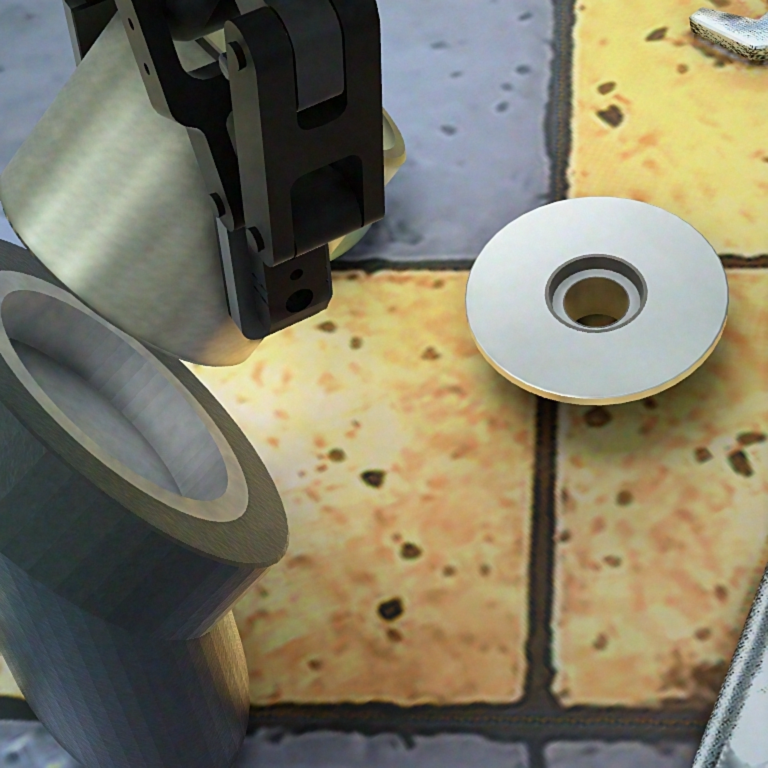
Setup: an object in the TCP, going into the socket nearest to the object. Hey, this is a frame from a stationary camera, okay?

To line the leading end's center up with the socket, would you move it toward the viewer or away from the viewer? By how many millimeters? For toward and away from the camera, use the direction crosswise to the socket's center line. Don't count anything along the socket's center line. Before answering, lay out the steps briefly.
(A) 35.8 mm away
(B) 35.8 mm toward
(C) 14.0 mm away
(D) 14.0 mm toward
Leading end at [125, 266], socket at [117, 393]
Gap along the axis ≈ 28.7 mm
Pushed straight in, it lands at [45, 355]
Its miss has a component of 19.9 px toward the viewer
Scale that way ≈ 1.42 px/mm
Offset = 19.9 / 1.42 = 14.0 mm
So: C

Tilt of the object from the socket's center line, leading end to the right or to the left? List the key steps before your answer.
Leading end at [125, 266]
30 mm back along its center line: [201, 166]
If it were straight, that would be at [212, 171]
The difference has a component of 11.4 px to the left
At about 4.53 px/mm, that's 11.4 / 4.53 = 2.5 mm
Its rear end leans asin(2.5 / 30) = 5° that way, so its leading end points to the right
So: Right

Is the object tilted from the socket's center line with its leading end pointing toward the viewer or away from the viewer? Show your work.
If it were straight, the object would be seen about 74° from end-on
It's seen about 69° from end-on
Its rear end leans 74 - 69 = 5° toward the viewer, so its leading end points away from the viewer
So: Away

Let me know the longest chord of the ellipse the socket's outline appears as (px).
294

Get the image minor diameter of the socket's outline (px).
96

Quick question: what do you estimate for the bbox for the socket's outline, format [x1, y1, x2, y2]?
[1, 289, 228, 500]

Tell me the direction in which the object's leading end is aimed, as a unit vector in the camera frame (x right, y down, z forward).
[-0.61, 0.73, 0.32]

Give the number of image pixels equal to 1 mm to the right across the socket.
4.2
